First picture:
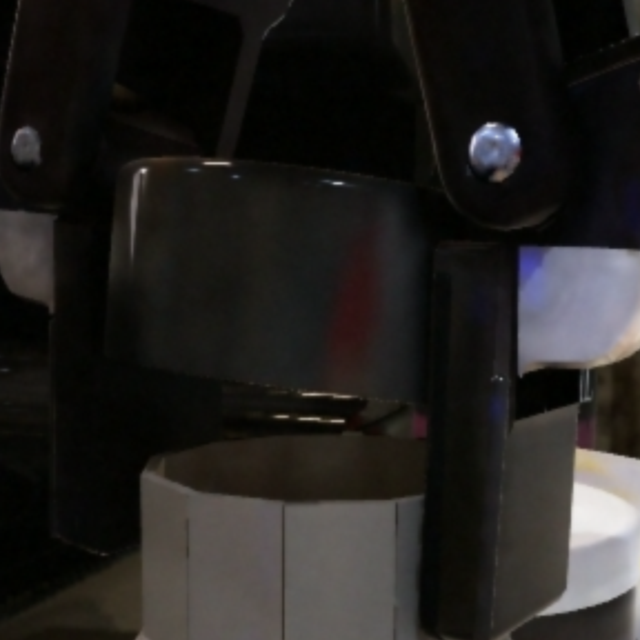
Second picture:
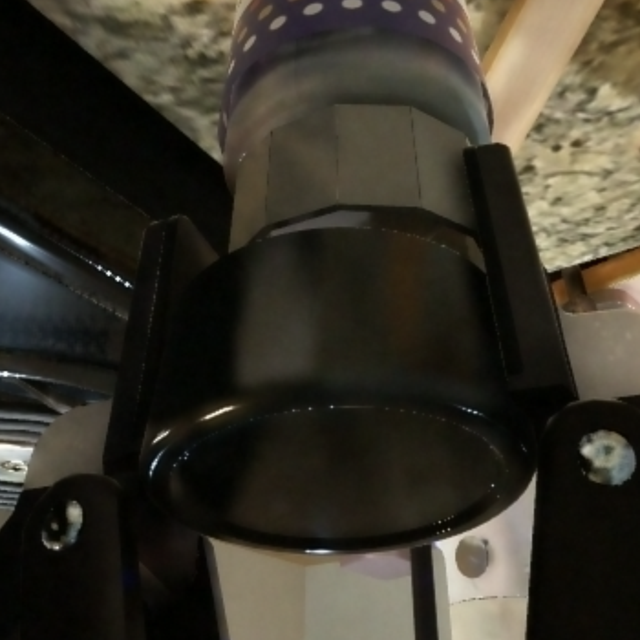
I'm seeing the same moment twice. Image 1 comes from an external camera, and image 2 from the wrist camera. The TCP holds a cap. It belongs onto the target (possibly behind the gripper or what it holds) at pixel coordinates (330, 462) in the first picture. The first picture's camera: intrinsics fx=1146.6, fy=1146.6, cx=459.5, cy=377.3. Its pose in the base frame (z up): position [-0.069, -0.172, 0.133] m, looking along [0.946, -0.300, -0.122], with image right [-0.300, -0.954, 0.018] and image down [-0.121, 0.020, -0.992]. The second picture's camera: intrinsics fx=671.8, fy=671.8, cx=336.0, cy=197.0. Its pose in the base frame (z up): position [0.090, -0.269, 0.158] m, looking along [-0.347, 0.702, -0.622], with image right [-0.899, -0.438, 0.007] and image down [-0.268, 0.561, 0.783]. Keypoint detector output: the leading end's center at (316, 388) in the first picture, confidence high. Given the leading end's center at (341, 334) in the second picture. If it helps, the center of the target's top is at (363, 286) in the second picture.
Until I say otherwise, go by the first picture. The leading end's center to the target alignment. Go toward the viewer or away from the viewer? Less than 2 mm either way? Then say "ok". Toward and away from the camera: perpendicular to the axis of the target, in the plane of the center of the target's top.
toward
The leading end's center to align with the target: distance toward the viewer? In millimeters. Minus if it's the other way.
+2.8
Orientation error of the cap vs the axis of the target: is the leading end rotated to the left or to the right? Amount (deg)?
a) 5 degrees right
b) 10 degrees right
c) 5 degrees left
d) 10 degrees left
c
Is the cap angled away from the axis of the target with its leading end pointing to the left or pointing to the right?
left
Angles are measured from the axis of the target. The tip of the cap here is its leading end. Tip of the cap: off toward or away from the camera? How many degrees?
Toward, 5°
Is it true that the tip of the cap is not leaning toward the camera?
No
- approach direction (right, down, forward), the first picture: [-0.02, 0.99, 0.12]
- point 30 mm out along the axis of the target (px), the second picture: (371, 511)
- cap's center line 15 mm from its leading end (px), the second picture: (341, 439)
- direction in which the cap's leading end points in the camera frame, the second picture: [0.01, -0.70, 0.72]
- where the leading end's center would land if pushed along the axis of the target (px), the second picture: (341, 285)
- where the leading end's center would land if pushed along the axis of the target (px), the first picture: (316, 457)
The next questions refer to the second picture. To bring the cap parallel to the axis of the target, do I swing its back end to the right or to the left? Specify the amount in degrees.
1 degree right
